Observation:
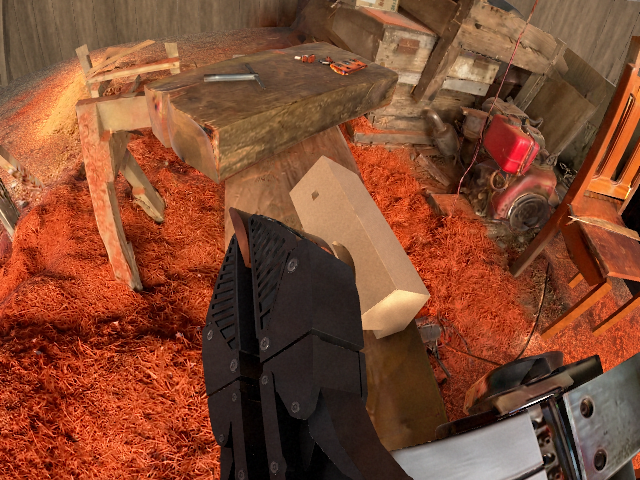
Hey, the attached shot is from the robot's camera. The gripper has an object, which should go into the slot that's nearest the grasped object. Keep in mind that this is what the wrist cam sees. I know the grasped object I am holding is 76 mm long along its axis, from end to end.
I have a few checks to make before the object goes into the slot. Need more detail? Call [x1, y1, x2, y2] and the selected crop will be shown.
[190, 170, 420, 400]
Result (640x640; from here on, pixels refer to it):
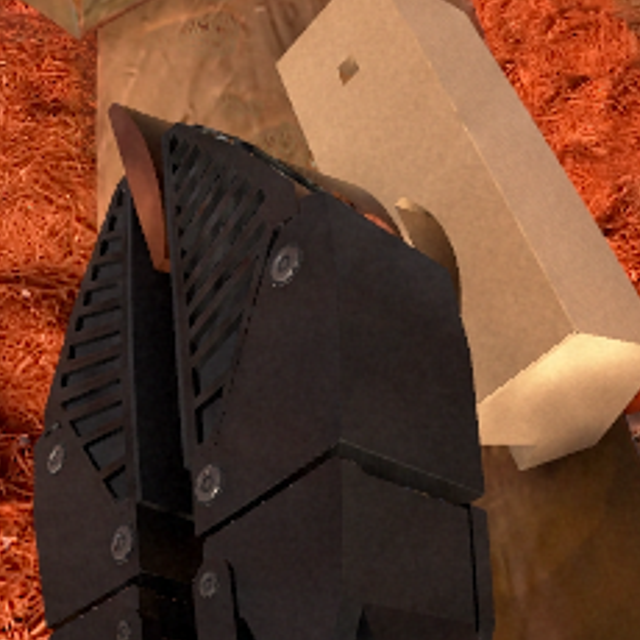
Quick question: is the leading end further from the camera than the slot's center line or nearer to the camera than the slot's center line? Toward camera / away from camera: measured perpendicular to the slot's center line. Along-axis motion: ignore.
Nearer
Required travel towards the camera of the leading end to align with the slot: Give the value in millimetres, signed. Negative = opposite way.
-6
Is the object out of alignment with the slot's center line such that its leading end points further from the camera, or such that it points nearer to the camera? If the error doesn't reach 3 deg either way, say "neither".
Further
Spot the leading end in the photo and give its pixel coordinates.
(391, 240)
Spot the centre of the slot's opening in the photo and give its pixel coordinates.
(434, 249)
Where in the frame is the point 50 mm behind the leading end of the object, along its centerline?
(240, 199)
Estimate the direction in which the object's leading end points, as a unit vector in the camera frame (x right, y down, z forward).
[0.59, 0.19, 0.78]
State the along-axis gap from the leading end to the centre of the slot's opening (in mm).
22 mm
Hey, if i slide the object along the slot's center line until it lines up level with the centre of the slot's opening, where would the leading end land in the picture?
(451, 257)
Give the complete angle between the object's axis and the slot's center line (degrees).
9 deg
